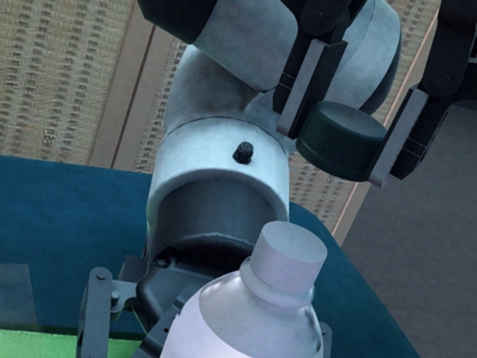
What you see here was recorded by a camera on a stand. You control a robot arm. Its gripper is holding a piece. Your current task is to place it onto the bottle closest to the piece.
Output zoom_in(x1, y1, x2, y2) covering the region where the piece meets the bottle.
zoom_in(220, 110, 440, 330)
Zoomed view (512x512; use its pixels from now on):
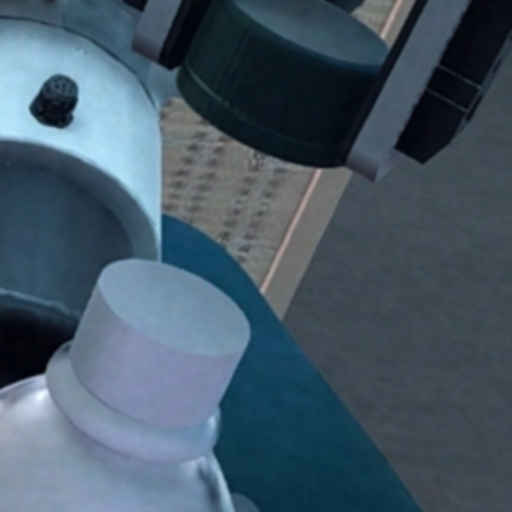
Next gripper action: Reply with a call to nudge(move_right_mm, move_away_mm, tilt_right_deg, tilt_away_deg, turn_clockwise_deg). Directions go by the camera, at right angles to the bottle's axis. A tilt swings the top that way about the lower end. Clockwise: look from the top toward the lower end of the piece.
nudge(-0.9, -6.7, -1, 0, 0)
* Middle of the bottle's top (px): (175,305)
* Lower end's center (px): (265,117)
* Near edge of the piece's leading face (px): (250,150)
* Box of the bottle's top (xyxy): [99, 259, 250, 354]
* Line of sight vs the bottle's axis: 63°
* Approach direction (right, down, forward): [-0.33, 0.85, 0.42]
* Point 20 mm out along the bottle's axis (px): (220,204)
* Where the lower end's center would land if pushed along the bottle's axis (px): (187,290)
